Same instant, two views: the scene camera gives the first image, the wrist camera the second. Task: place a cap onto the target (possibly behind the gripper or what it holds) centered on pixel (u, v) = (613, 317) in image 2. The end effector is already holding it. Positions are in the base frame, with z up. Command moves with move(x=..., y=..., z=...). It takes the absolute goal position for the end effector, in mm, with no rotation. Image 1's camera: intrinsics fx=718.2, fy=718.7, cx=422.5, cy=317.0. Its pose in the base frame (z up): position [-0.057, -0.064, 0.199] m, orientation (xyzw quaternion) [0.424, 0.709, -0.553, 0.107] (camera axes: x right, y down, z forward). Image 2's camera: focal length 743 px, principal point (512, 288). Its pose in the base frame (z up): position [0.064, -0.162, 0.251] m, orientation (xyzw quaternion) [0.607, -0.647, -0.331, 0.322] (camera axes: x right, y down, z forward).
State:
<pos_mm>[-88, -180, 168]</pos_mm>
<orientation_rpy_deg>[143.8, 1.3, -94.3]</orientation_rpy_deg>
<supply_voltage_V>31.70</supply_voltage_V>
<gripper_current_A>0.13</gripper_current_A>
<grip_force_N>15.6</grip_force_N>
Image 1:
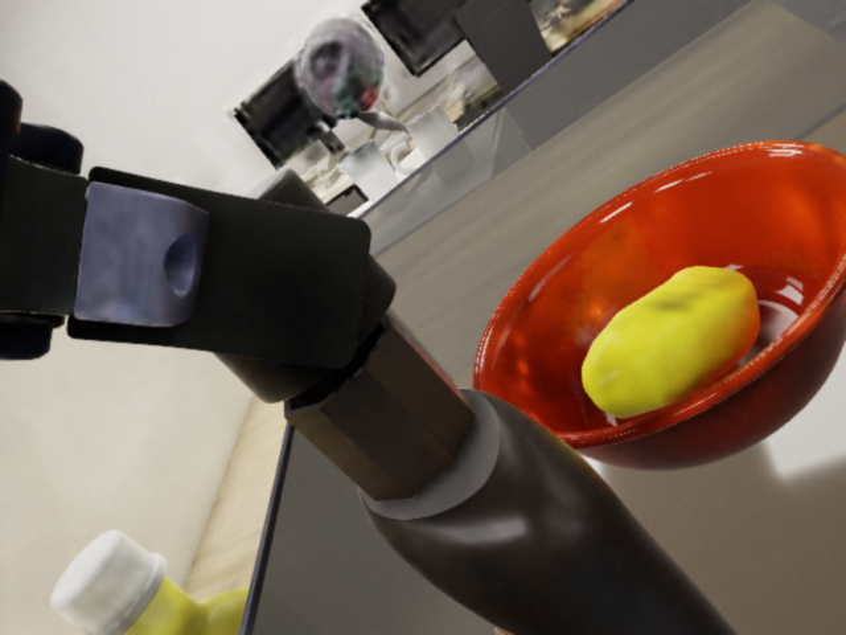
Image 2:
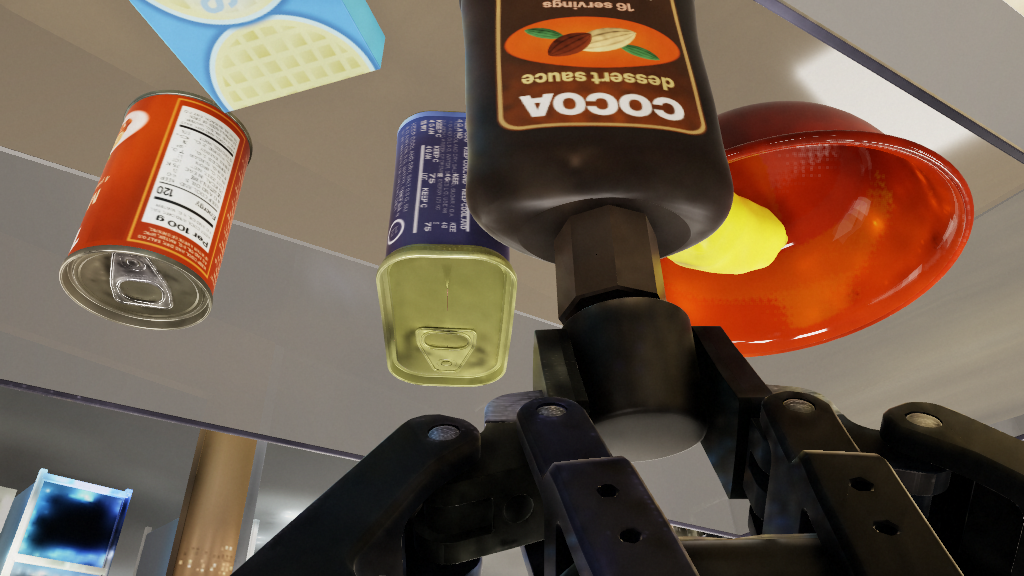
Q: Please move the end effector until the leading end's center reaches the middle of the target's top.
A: move(x=-86, y=-178, z=165)

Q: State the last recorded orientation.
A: [143.8, 1.3, -94.3]
